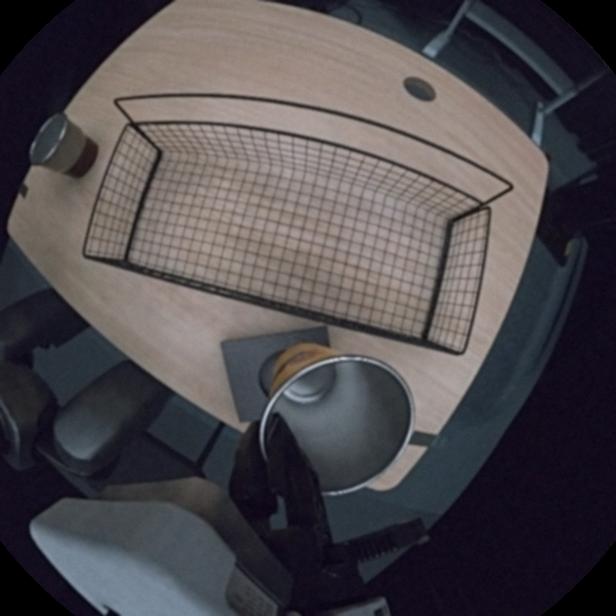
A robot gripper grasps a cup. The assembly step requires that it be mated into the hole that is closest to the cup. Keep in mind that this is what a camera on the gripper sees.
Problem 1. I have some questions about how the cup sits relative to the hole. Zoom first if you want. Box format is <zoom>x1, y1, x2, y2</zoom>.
<zoom>210, 270, 410, 470</zoom>
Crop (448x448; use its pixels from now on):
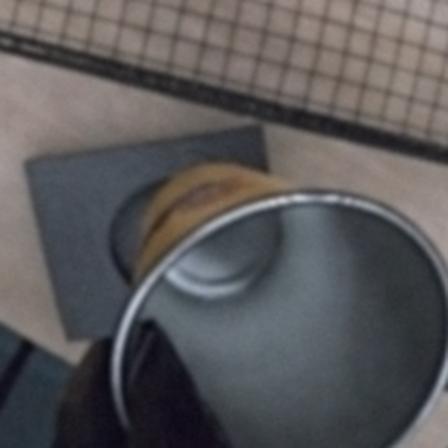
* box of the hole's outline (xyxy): [109, 177, 245, 306]
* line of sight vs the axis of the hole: 19.0°
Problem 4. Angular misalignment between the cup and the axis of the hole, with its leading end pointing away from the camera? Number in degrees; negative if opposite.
1.4
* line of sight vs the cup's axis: 19.2°
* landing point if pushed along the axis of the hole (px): (214, 217)
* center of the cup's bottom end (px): (215, 234)
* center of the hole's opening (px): (177, 244)
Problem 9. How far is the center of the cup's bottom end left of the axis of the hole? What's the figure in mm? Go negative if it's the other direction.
-16.2
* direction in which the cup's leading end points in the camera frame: [-0.17, -0.04, 0.98]
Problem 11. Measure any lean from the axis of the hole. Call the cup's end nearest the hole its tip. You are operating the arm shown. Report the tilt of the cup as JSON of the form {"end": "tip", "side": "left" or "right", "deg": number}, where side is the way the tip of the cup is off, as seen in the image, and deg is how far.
{"end": "tip", "side": "left", "deg": 8.2}
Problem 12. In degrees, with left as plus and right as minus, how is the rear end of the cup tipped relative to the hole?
-8.2°
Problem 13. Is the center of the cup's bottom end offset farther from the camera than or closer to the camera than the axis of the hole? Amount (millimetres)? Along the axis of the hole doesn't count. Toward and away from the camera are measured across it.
13.3 mm closer
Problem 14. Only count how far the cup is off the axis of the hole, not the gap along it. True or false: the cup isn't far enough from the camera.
True
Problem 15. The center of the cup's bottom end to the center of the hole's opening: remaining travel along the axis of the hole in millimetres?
Unclear from this far: probably 3 to 31 mm. A closer look would settle it.
